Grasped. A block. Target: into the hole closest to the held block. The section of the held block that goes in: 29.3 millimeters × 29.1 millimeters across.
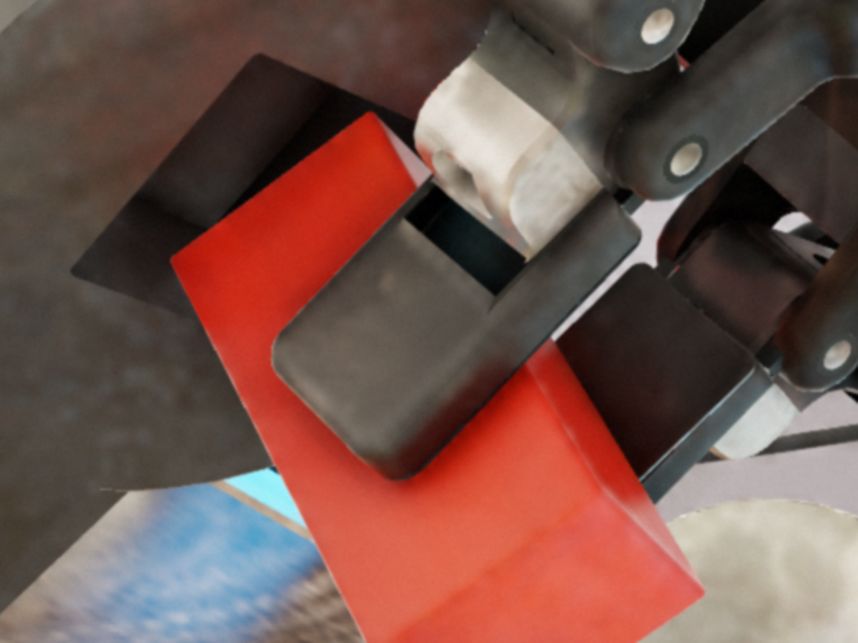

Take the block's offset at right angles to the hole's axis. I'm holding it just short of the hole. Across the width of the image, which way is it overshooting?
To the right.

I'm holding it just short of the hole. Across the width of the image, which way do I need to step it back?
To the left.

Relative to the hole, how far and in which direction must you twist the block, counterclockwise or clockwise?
Twist it 16° counterclockwise.

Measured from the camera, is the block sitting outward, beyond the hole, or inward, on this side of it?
Outward

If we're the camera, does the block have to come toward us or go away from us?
toward us
